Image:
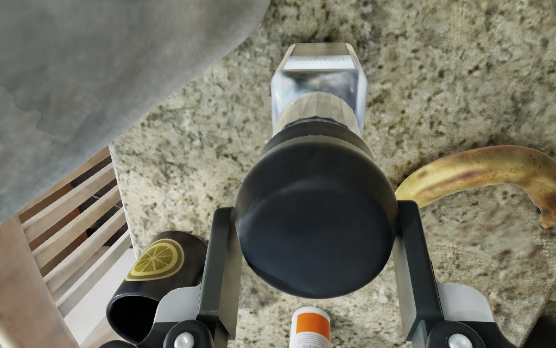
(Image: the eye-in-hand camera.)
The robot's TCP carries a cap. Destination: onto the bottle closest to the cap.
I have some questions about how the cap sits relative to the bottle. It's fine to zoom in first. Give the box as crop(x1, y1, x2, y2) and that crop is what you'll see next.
crop(170, 20, 430, 280)
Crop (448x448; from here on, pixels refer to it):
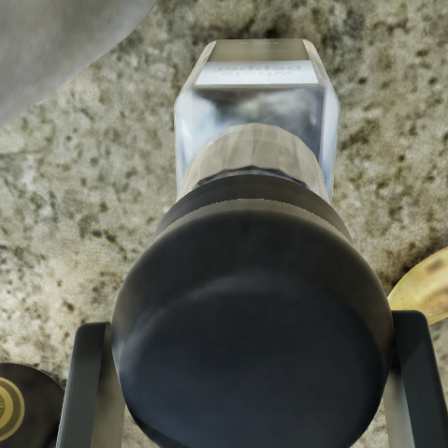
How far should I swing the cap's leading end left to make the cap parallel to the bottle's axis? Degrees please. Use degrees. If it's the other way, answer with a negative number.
-1
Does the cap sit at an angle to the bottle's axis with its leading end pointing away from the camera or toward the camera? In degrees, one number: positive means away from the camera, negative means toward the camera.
+1
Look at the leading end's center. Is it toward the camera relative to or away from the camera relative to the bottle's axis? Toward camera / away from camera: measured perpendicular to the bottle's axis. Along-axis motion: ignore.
toward
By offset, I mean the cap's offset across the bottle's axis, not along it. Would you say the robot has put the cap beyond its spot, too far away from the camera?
No
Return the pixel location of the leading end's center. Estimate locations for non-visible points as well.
(249, 272)
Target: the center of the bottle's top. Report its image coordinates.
(249, 248)
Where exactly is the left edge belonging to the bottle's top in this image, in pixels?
(167, 244)
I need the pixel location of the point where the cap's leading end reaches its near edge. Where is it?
(254, 173)
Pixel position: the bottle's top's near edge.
(253, 168)
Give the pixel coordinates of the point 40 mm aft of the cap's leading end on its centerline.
(248, 383)
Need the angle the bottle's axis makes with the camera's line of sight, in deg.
27°
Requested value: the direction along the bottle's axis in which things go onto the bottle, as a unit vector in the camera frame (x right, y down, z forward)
[0.12, -0.48, 0.87]
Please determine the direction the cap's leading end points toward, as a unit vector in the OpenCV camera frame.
[0.10, -0.46, 0.88]
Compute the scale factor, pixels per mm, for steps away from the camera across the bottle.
3.5
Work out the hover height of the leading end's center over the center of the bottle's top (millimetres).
18 mm
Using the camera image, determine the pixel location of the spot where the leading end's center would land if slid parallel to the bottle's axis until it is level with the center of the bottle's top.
(251, 238)
